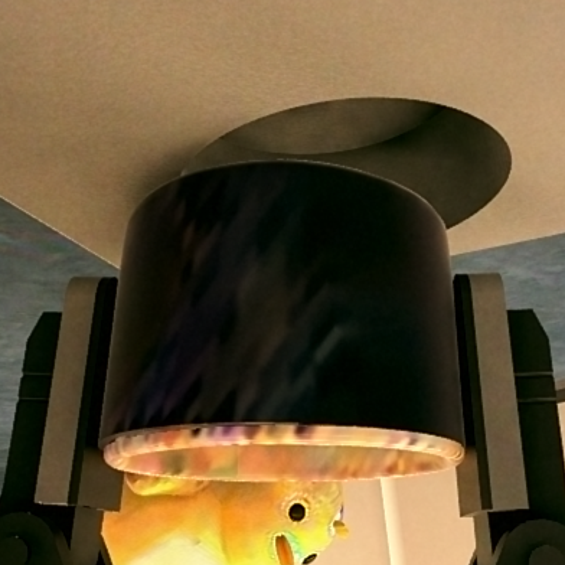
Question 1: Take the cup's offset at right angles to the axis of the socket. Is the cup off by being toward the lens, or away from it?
Away from the lens, 1.7 mm.
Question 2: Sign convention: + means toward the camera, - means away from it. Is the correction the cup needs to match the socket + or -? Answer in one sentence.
The correction is +.
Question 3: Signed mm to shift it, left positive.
-10.7 mm
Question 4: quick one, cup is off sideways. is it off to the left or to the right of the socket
to the left
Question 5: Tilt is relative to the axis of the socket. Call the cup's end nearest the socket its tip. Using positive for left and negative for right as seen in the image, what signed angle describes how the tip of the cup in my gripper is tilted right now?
-6°
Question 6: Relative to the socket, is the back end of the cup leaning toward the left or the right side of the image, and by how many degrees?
Toward the left side, 6 degrees
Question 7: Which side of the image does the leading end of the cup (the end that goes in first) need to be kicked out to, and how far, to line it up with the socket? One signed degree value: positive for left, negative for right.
6°
